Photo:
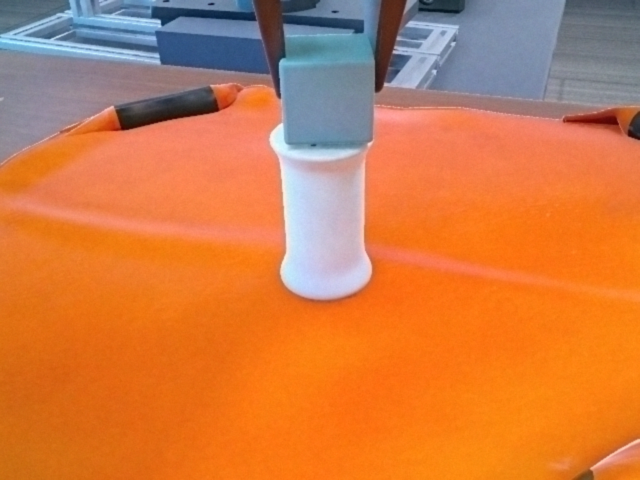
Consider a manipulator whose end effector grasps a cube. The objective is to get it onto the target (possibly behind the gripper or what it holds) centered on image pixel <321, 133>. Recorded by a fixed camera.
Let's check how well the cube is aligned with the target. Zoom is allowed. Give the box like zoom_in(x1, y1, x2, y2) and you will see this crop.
zoom_in(230, 0, 430, 200)
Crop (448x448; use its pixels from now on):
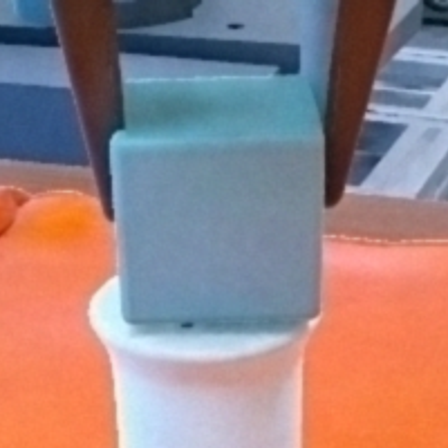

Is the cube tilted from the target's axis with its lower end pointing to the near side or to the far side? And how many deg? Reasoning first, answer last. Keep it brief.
If it were straight, the cube would be seen about 65° from end-on
It's seen about 65° from end-on
Its rear end leans 65 - 65 = 0°
Answer: 0°

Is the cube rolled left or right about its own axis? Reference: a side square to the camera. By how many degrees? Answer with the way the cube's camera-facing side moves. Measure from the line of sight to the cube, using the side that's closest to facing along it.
0°

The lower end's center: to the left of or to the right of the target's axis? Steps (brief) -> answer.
Lower end at x=221, y=285, target at x=205, y=298
Gap along the axis ≈ 1.1 mm
Pushed straight on, it lands at x=221, y=293
Its miss has a component of 16.3 px right
Scale that way ≈ 7.96 px/mm
Offset = 16.3 / 7.96 = 2.0 mm
Answer: Right

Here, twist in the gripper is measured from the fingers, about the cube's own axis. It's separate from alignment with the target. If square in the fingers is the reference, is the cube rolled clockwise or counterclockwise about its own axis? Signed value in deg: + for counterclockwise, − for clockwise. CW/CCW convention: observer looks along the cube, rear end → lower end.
-5

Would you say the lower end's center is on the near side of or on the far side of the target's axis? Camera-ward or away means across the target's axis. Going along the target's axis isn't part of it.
Far side

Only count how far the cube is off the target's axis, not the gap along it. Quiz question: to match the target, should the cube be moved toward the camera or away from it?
Toward it

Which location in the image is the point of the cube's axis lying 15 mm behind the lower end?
x=218, y=169

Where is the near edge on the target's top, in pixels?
x=206, y=352

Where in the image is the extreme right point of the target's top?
x=322, y=294
